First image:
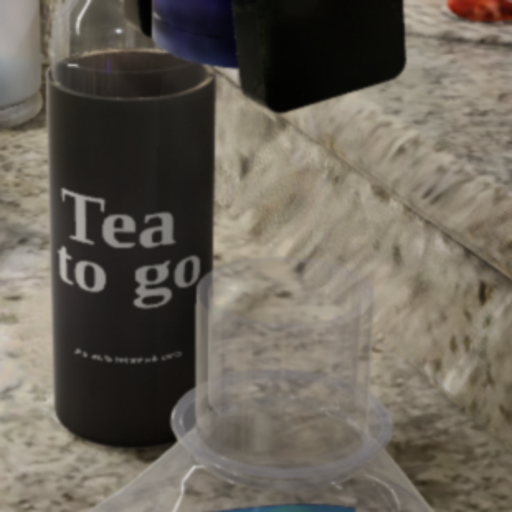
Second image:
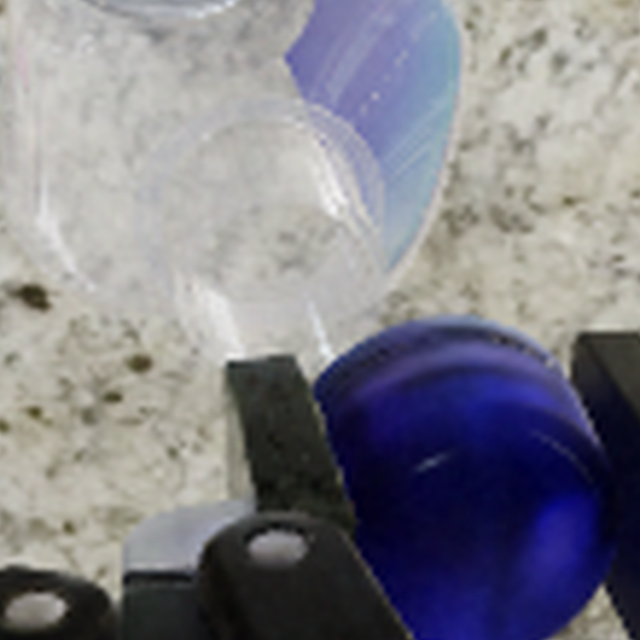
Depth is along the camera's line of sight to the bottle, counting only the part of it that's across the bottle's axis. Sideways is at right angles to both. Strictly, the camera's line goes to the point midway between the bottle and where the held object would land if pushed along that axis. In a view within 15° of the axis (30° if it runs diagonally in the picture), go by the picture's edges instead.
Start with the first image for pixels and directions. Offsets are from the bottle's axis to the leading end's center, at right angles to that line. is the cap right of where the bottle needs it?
no
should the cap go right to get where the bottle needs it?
yes
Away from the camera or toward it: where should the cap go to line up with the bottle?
Toward it
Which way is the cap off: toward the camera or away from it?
Away from the camera, 9.9 mm.
